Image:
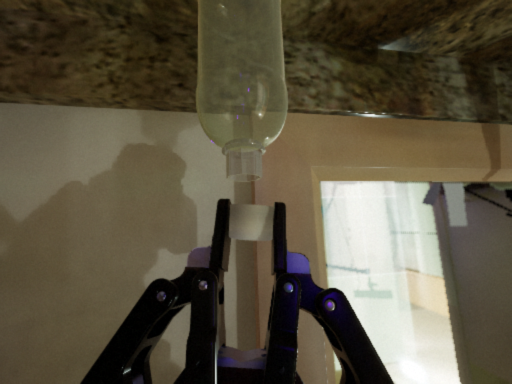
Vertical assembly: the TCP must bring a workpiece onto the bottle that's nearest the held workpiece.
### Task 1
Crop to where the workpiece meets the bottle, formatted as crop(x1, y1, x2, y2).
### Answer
crop(170, 150, 300, 280)
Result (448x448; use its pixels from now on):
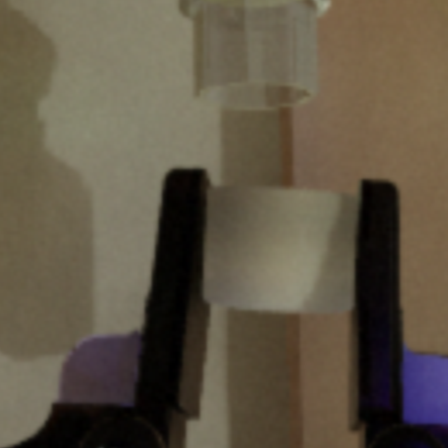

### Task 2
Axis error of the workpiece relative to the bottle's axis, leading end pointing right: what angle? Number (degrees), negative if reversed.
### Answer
5

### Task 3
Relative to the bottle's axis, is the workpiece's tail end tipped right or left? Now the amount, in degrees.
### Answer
left, 5°

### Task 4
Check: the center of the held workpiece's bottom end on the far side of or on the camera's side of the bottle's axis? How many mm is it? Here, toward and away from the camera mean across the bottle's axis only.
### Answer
Hard to tell from this view: somewhere between 6.0 mm to the camera's side and 6.0 mm to the far side. I'd look again from closer, or from another side.

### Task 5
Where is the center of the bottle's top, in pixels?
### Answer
(256, 96)

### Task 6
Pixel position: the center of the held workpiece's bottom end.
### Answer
(284, 194)

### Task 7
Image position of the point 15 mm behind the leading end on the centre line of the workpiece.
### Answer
(279, 281)

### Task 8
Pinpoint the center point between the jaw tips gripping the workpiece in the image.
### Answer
(283, 192)

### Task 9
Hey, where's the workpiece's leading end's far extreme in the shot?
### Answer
(283, 199)

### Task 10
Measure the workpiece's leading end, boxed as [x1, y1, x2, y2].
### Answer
[204, 185, 364, 201]

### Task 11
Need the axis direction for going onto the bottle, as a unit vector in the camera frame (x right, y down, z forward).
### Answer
[-0.04, -0.98, 0.17]

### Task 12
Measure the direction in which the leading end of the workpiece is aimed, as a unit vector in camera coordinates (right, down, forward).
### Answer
[0.06, -0.99, 0.14]

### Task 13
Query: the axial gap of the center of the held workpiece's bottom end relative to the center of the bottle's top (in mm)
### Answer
18.4 mm

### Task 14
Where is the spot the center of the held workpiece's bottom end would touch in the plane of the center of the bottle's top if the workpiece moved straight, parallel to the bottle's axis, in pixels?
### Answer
(281, 91)
